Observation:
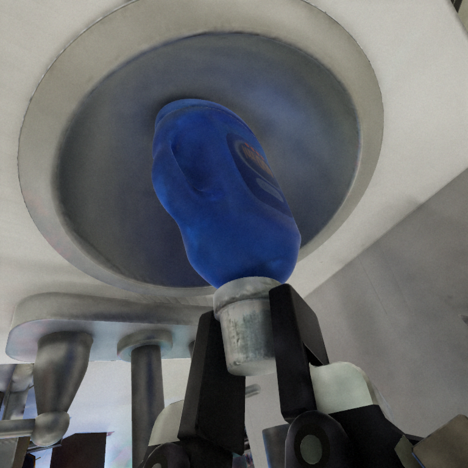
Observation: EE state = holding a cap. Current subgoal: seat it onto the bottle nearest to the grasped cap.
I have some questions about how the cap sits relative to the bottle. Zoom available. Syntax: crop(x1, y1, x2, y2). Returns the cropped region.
crop(160, 250, 340, 430)
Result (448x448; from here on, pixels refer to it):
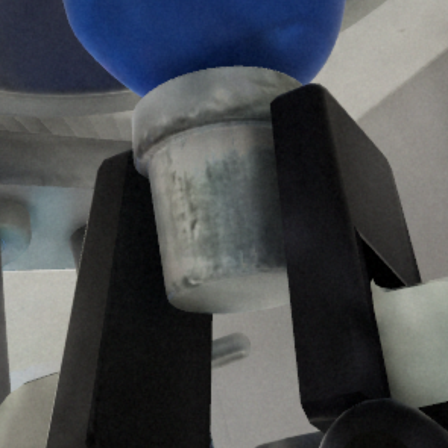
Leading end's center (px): (220, 111)
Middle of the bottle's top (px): (239, 94)
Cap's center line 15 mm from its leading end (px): (235, 216)
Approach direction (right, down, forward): [-0.24, -0.72, 0.65]
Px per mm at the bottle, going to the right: 6.7
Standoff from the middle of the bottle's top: 3 mm
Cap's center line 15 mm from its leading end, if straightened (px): (253, 211)
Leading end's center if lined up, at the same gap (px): (245, 112)
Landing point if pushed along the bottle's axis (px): (215, 93)

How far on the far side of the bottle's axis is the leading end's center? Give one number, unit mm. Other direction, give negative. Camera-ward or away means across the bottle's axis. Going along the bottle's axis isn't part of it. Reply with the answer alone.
-3

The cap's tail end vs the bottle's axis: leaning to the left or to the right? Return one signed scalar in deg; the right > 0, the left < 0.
-9

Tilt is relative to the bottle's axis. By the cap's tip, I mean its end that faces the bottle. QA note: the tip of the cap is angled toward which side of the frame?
Right

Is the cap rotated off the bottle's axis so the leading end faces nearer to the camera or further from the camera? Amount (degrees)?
1° nearer

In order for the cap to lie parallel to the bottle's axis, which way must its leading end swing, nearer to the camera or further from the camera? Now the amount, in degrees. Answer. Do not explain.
1° further

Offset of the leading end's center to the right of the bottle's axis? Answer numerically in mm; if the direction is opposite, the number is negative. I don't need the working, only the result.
-3

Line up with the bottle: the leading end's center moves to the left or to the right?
Right
